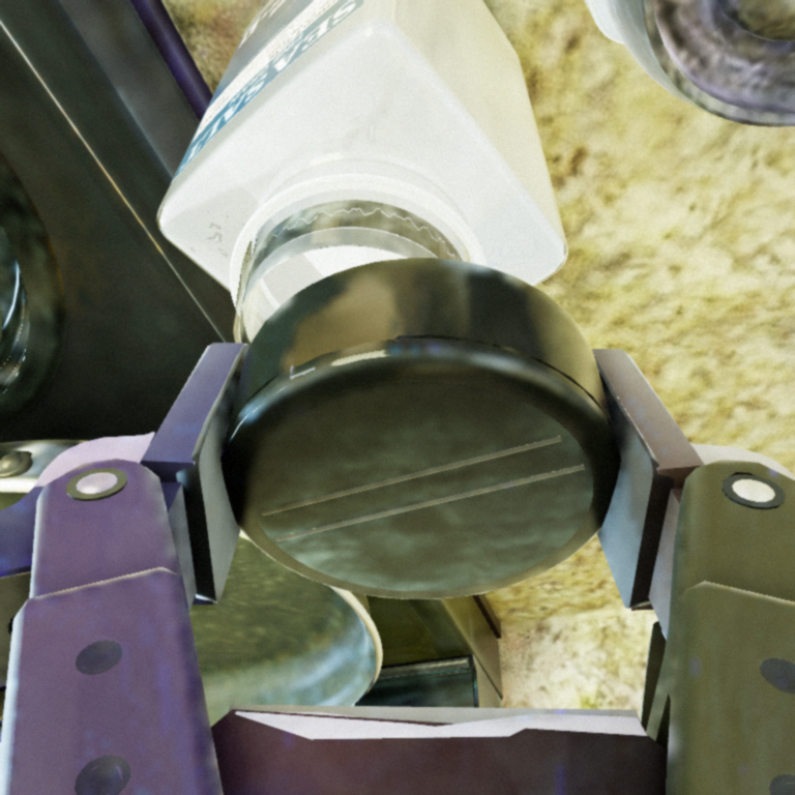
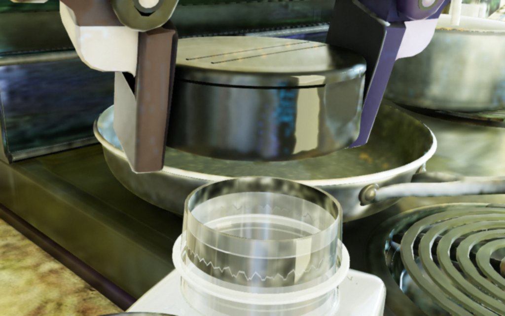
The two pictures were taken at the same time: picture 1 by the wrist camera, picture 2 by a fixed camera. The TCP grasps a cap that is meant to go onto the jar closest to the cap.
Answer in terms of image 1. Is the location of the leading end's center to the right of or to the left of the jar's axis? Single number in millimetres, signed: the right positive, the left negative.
12
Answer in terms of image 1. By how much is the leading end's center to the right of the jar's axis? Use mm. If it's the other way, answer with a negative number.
12
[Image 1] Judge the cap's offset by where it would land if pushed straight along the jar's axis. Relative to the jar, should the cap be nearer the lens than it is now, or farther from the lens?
Farther
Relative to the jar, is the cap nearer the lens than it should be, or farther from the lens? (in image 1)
Nearer
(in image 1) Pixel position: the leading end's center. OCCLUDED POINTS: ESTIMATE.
(418, 402)
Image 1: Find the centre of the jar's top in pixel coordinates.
(355, 343)
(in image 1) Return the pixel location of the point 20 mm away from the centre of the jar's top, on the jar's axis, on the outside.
(348, 415)
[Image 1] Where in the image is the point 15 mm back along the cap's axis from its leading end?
(419, 478)
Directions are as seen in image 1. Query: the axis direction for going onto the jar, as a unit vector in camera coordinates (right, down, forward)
[0.02, -0.71, 0.70]
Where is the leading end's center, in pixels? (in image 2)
(252, 126)
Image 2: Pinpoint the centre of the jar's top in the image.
(263, 204)
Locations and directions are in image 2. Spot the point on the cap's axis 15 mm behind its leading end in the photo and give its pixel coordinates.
(254, 68)
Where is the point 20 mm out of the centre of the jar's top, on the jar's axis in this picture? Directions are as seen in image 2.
(266, 143)
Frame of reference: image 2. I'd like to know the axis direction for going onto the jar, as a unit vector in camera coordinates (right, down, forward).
[-0.04, 0.94, 0.33]
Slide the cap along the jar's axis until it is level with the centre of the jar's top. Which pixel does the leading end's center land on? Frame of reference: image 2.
(247, 231)
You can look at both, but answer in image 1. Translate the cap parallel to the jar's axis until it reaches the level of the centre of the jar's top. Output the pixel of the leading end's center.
(418, 285)
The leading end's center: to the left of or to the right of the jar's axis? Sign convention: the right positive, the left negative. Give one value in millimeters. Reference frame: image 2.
-4
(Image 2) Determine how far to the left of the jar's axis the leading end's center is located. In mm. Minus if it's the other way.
4
